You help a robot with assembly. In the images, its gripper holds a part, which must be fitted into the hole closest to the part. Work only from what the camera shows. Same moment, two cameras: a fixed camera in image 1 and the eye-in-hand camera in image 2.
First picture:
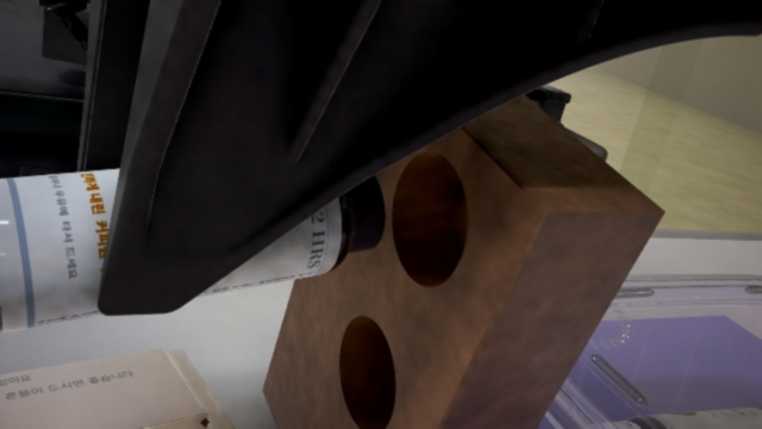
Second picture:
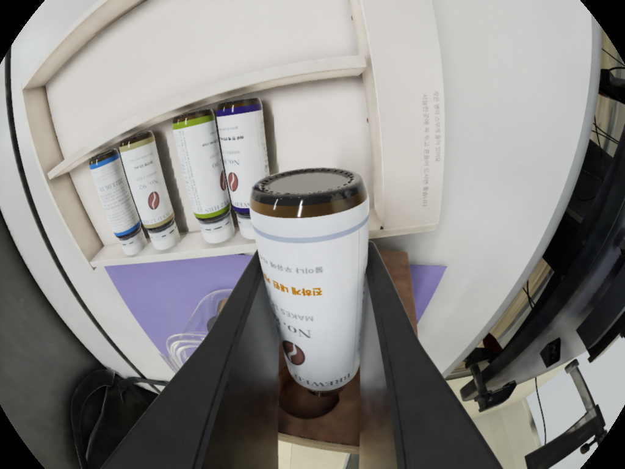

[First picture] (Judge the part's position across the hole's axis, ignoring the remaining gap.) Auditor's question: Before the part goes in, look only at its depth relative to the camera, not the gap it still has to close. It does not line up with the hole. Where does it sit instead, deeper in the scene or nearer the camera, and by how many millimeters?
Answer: Deeper in the scene, 6 mm
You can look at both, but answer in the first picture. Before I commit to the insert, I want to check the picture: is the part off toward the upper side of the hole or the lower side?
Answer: It's off toward the upper side in the picture.
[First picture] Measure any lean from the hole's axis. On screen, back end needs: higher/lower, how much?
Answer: Higher, 6.9°
